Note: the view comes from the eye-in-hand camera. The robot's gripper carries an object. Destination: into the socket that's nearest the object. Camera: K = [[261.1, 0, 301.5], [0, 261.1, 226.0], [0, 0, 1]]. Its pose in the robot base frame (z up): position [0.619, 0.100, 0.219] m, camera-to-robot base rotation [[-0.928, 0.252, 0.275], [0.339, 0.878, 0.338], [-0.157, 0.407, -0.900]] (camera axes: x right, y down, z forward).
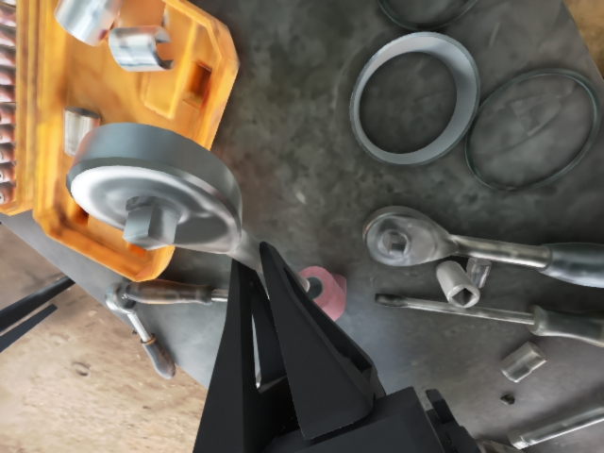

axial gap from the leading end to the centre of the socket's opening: 14.4 mm

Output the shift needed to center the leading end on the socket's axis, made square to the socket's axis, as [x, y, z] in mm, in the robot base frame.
[-2.3, -1.8, -2.7]

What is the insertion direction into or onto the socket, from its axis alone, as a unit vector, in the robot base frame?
[0.01, 0.83, -0.56]
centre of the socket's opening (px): (311, 287)
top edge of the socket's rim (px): (311, 277)

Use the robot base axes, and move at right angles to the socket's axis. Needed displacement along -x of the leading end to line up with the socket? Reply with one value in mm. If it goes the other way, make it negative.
2.3

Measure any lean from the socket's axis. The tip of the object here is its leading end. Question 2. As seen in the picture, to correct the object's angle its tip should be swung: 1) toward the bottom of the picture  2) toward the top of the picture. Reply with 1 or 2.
1
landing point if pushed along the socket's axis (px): (308, 292)
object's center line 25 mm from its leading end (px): (290, 278)
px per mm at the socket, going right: 1.2
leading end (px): (302, 286)

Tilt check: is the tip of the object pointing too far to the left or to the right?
left

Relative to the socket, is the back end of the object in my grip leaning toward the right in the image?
Yes

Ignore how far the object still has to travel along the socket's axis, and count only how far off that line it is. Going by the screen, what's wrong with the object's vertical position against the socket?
It's low
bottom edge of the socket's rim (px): (311, 299)
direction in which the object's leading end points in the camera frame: [0.33, 0.41, 0.85]
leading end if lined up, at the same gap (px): (305, 281)
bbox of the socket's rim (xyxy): [300, 277, 322, 299]
